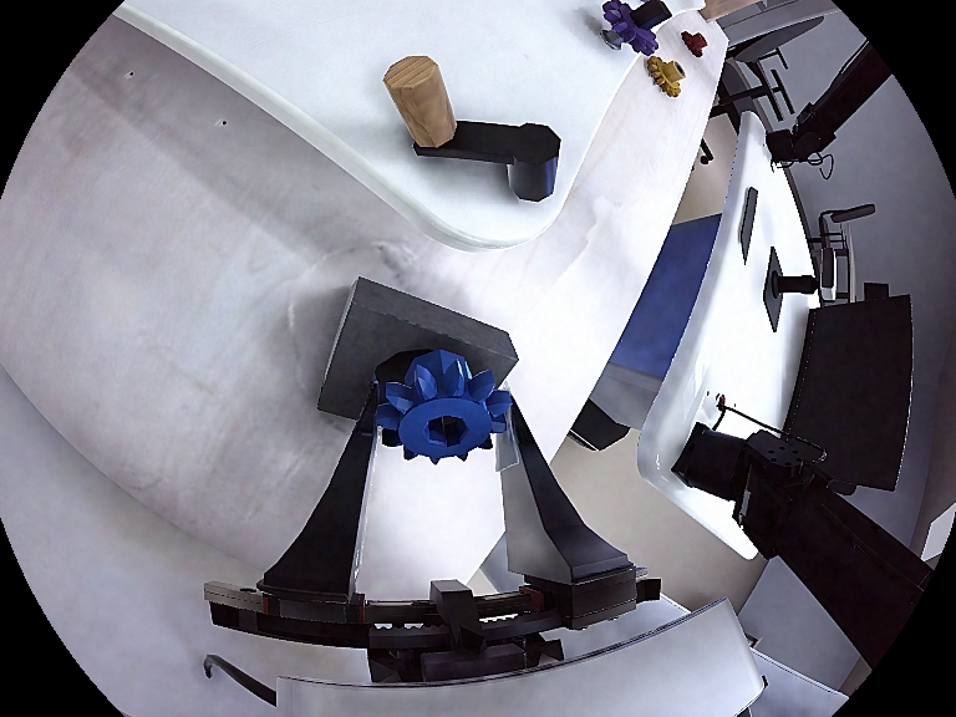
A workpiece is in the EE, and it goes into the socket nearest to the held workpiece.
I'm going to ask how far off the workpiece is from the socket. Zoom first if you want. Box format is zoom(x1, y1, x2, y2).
zoom(250, 190, 530, 470)
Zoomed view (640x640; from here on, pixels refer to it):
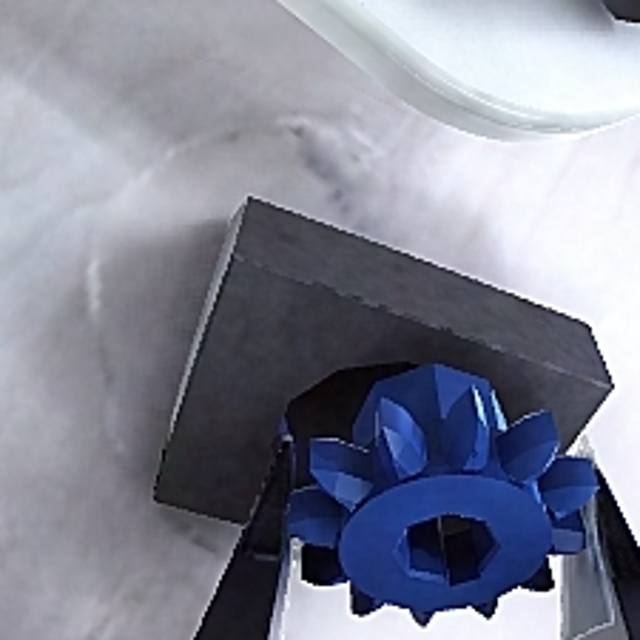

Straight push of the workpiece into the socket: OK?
Not yet. Move the workpiece 8.6 mm left and 13.0 mm away from the camera. Then push it straight in.
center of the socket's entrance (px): [387, 454]
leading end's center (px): [429, 422]
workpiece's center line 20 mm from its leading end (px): [440, 503]
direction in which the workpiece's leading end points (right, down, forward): [-0.17, -0.63, 0.76]
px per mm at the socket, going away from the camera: 3.6
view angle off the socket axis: 43 deg
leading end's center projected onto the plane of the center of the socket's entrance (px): [427, 401]
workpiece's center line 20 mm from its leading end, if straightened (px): [439, 502]
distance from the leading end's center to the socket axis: 15.6 mm
